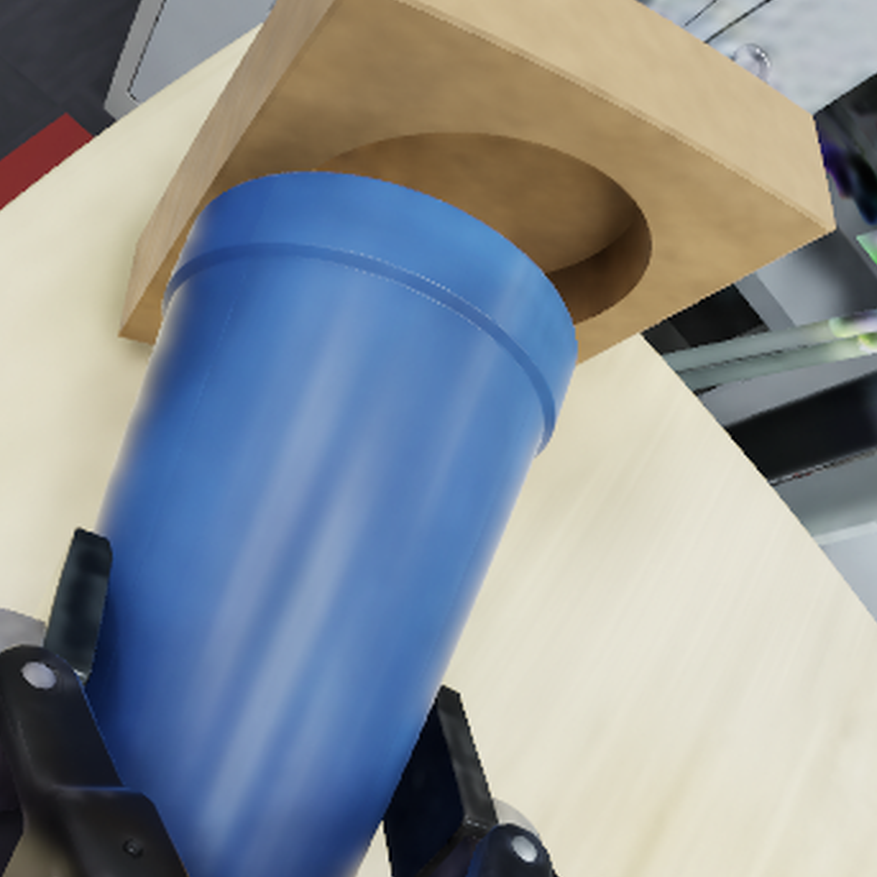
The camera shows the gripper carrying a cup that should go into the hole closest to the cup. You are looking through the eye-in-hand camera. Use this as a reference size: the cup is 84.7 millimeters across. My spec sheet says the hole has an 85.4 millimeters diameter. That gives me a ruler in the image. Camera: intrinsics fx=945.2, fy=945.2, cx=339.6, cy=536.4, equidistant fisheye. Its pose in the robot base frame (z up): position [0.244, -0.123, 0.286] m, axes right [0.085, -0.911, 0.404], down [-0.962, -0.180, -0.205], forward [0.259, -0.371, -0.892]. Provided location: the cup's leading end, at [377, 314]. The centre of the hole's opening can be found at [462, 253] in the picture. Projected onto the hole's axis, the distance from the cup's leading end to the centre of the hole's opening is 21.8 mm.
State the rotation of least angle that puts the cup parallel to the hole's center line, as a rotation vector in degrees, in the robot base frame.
[0, 1, 14]

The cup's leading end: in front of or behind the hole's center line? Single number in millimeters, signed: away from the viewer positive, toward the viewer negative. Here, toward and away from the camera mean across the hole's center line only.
-8

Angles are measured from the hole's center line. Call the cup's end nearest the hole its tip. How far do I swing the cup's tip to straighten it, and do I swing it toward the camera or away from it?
6°, toward the camera

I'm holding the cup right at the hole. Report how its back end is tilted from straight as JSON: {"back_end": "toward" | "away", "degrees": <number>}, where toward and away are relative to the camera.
{"back_end": "toward", "degrees": 6}

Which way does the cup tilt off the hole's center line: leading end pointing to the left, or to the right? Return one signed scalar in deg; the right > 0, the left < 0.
13

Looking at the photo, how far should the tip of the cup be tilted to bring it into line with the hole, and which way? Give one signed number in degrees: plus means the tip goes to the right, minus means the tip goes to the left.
-13°

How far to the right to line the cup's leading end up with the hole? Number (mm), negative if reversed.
18

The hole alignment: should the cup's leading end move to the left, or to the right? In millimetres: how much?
Right, 18 mm

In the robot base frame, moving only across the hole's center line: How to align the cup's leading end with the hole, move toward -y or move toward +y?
-y

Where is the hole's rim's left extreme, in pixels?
[273, 243]

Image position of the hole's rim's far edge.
[451, 339]

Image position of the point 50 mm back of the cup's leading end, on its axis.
[296, 528]

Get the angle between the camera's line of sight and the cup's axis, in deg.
58°

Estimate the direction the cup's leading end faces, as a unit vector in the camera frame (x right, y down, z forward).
[0.32, -0.89, 0.33]

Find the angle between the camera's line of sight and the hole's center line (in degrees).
57°

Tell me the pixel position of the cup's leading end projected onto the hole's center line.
[459, 337]

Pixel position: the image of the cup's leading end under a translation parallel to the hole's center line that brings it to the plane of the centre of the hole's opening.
[384, 228]

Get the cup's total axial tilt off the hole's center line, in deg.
14°
